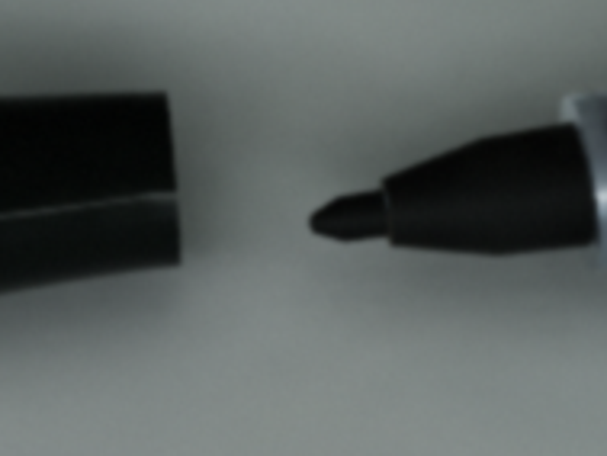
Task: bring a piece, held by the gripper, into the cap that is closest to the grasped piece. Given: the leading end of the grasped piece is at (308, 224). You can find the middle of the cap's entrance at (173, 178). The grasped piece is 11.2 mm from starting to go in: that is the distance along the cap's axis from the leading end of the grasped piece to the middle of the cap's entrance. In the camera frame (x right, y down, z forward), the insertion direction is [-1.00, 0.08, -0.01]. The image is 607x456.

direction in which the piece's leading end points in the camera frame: [-0.99, 0.14, -0.06]

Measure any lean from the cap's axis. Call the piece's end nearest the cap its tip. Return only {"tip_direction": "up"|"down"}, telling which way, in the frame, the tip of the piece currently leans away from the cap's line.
{"tip_direction": "down"}

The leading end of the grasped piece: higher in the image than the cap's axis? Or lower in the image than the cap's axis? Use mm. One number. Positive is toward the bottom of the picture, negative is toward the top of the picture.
4.8

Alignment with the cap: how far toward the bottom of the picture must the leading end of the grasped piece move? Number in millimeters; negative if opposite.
-4.8
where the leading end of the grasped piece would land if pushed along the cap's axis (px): (179, 234)

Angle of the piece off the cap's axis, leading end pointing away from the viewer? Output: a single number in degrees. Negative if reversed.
-3
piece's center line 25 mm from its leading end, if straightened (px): (597, 202)
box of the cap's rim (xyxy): [166, 101, 179, 256]
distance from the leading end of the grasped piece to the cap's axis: 7.2 mm
